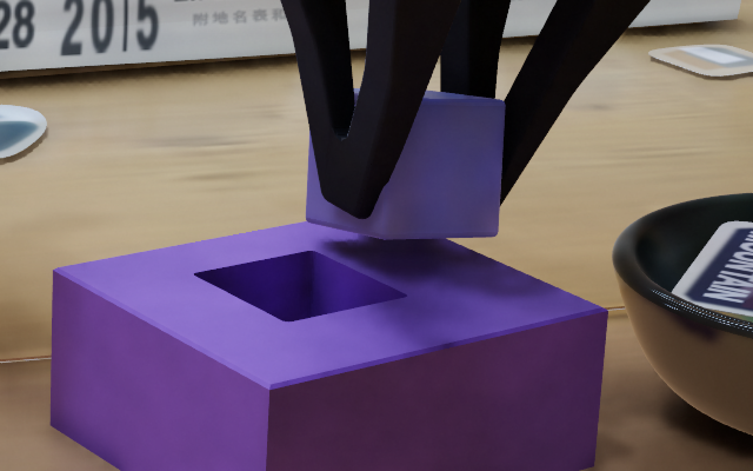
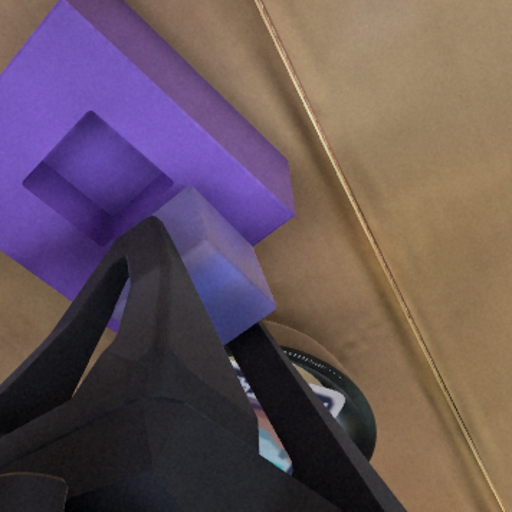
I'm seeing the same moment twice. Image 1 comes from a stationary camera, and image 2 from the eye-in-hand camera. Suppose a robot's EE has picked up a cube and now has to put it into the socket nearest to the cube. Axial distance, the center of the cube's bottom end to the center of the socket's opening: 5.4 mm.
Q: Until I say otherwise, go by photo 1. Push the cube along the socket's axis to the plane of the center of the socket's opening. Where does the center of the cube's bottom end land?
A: (399, 255)

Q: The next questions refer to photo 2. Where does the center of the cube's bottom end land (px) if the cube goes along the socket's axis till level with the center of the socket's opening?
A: (182, 236)

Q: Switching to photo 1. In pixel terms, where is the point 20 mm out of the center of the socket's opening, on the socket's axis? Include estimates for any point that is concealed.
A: (305, 186)

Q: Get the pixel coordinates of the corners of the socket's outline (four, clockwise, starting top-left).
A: (191, 273), (312, 249), (410, 296), (286, 322)

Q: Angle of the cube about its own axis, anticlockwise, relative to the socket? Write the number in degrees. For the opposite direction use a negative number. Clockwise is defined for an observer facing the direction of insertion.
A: -6

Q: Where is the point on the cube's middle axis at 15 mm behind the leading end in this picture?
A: (404, 155)

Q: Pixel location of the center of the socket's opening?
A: (300, 284)

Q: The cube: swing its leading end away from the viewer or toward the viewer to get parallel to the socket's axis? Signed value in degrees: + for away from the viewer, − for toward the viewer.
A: 12

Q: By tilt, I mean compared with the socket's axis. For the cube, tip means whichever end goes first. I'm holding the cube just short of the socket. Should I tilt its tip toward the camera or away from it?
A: Away from the camera.

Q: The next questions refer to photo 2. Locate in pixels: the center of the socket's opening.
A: (96, 183)

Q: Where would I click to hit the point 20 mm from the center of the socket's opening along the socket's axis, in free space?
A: (79, 224)

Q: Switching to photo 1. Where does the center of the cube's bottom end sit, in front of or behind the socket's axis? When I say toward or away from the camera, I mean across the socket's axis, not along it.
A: behind

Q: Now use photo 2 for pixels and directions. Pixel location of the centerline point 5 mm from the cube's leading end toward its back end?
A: (183, 258)

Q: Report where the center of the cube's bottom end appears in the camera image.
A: (181, 247)

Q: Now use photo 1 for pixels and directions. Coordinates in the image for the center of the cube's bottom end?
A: (400, 230)

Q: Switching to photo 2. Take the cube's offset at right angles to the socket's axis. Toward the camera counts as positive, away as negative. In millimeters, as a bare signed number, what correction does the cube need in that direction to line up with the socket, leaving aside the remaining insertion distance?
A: 9.7

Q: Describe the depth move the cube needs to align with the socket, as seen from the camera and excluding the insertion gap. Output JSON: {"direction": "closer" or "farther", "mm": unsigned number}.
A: {"direction": "closer", "mm": 9.7}
